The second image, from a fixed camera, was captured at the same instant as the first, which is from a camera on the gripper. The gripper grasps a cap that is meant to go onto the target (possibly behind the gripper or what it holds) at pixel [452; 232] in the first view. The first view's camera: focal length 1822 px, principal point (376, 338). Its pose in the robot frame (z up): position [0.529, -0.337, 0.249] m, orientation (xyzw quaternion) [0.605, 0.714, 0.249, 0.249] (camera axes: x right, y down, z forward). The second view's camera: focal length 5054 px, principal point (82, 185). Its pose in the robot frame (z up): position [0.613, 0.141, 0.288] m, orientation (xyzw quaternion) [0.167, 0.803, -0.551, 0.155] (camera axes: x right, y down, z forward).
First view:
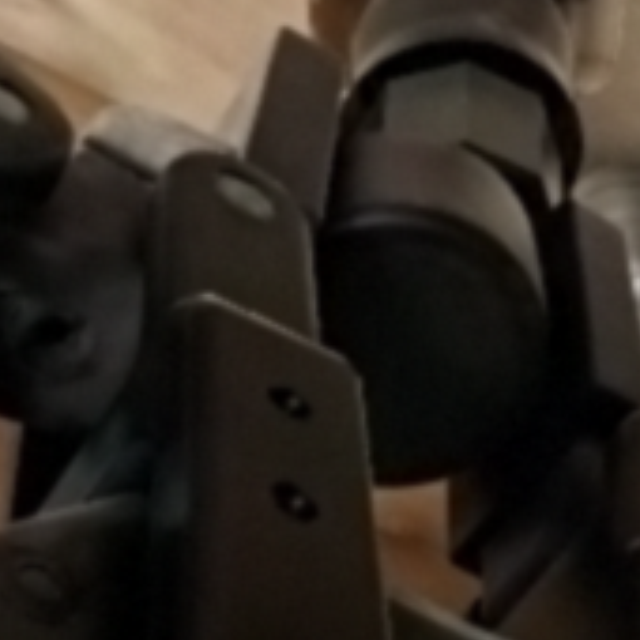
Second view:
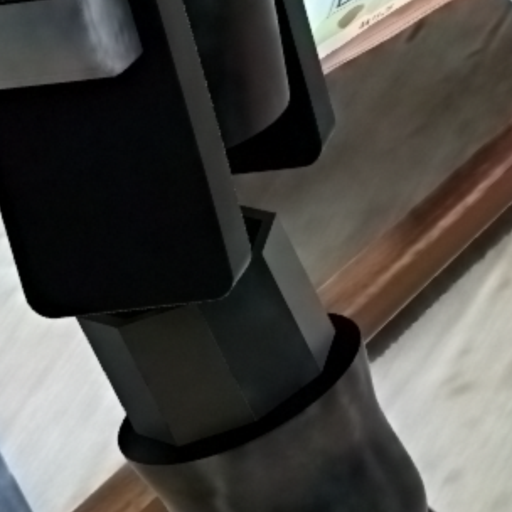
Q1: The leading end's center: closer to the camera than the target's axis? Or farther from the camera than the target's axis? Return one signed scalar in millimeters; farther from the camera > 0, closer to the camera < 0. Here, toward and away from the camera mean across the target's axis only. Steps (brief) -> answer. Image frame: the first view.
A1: The first view: leading end at (392, 264), target at (452, 232)
The second view: leading end at (157, 120), target at (175, 264)
Let g be the gap along the axis, d the offset away from the first view's camera, and s the offset to the right in the first view
s ≈ -5.7 mm
In the first view it looks 3.2 mm out along the axis: 0.61 g + 0.79 d + 0.02 s = 3.2
In the second view it looks 13.5 mm out along the axis: 0.93 g - 0.02 d - 0.37 s = 13.5
Solving: g = 12.1 mm, d = -5.2 mm
Answer: -5.2

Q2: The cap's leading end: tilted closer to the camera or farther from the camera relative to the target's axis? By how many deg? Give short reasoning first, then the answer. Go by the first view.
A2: Leading end at (392, 264)
10 mm back along its center line: (391, 313)
If it were straight, that would be at (386, 334)
The difference has a component of 19.6 px closer to the camera
At about 8.54 px/mm, that's 19.6 / 8.54 = 2.3 mm
Its tail end leans asin(2.3 / 10) = 13° that way, so its leading end points farther from the camera
Answer: Farther, 13°

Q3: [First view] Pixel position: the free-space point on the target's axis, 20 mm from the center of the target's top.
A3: (447, 365)

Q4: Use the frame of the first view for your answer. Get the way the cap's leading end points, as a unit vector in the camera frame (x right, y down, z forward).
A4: [0.01, -0.47, 0.88]

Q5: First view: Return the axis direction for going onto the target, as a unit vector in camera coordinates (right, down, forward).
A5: [0.05, -0.66, 0.75]

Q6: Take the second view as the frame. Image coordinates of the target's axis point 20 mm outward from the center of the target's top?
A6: (88, 94)

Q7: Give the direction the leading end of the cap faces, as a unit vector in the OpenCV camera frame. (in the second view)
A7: [0.21, 0.91, 0.36]

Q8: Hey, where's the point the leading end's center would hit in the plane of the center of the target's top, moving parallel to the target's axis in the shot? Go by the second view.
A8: (209, 223)

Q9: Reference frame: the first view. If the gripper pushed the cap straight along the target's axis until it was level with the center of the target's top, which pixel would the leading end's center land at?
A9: (398, 187)

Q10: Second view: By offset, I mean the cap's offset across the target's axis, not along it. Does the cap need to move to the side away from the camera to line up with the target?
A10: No
